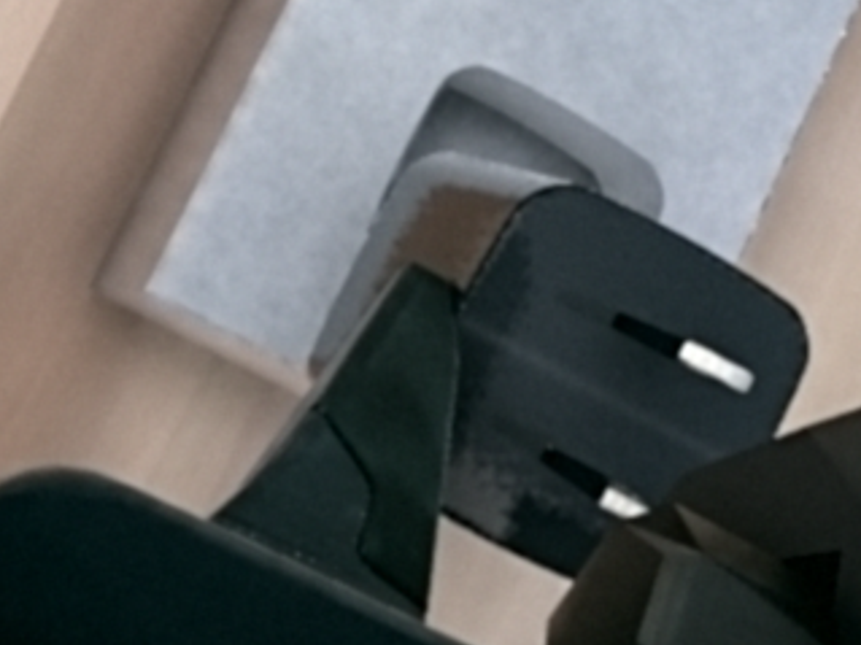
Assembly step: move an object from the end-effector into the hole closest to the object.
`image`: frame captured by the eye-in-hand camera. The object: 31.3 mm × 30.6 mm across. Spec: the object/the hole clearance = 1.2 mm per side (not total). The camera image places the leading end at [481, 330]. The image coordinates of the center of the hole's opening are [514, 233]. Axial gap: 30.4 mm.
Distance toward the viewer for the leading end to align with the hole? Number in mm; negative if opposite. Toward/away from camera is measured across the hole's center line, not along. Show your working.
Leading end at [481, 330], hole at [514, 233]
Gap along the axis ≈ 30.4 mm
Pushed straight in, it lands at [386, 322]
Its miss has a component of 127.0 px toward the viewer
Scale that way ≈ 7.89 px/mm
Offset = 127.0 / 7.89 = 16.1 mm
=> -16.1
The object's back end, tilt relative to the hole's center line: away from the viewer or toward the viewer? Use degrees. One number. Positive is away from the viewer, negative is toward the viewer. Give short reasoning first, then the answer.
Leading end at [481, 330]
50 mm back along its center line: [661, 431]
If it were straight, that would be at [717, 349]
The difference has a component of 50.7 px toward the viewer
At about 11.41 px/mm, that's 50.7 / 11.41 = 4.4 mm
Its back end leans asin(4.4 / 50) = 5° that way, so its leading end points away from the viewer
=> -5
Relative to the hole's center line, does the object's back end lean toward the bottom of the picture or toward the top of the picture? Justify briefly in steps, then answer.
Leading end at [481, 330]
50 mm back along its center line: [661, 431]
If it were straight, that would be at [717, 349]
The difference has a component of 81.4 px toward the bottom of the picture
At about 12.74 px/mm, that's 81.4 / 12.74 = 6.4 mm
Its back end leans asin(6.4 / 50) = 7° that way, so its leading end points toward the top of the picture
=> Down
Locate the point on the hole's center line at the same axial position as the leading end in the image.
[626, 228]
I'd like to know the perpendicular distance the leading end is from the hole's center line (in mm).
19.4 mm
